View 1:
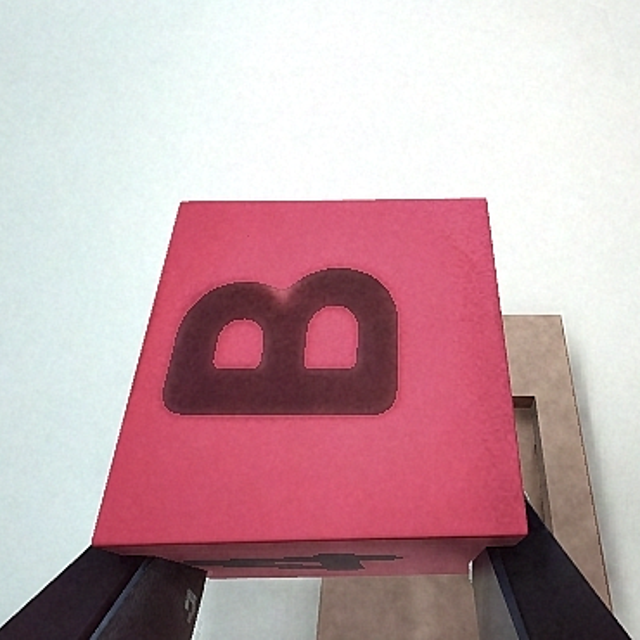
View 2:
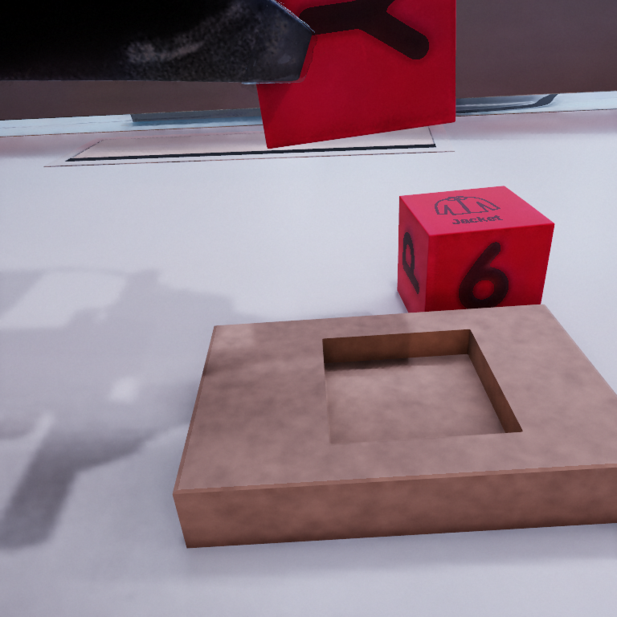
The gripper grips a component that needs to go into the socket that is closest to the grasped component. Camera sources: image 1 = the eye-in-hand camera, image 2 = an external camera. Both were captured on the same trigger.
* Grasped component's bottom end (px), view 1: (352,437)
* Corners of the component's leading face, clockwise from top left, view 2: (269,111), (415,90), (456,122), (266,149)
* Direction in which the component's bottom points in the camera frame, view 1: [-0.01, 0.58, 0.82]
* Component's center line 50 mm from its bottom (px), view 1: (324,338)

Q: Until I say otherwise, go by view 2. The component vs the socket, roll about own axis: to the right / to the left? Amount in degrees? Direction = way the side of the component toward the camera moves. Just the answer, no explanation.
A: Right, 1°

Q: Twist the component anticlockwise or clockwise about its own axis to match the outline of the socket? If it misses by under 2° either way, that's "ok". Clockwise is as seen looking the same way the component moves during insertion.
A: ok
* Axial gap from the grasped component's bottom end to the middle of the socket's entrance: 79 mm

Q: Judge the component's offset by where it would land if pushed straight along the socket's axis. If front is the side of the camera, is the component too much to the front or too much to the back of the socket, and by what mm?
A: Too much to the back, 26 mm.
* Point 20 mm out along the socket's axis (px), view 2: (410,327)
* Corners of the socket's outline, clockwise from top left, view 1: (380,395), (535,395), (558,572), (373,572)

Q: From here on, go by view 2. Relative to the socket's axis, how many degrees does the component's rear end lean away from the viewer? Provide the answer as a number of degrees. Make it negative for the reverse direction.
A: -1
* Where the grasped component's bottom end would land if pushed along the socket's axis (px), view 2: (356,336)
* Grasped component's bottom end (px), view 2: (350,116)
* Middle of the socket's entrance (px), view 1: (461,476)
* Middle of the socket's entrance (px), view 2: (409,379)

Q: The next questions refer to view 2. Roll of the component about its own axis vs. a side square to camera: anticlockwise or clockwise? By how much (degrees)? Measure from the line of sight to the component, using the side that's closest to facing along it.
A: Anticlockwise, 5°

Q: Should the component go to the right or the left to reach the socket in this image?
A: The right

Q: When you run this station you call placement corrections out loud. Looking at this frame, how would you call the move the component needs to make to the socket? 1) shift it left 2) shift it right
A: 2
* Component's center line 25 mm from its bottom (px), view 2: (342,25)
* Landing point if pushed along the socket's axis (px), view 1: (374,524)

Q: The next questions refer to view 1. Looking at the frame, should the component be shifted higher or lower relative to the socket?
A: Higher

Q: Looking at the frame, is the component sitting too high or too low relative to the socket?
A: Too low

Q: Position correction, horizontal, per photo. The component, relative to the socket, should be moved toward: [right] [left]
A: Right

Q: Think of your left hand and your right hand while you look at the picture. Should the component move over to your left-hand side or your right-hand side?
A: It should move over to the right-hand side.
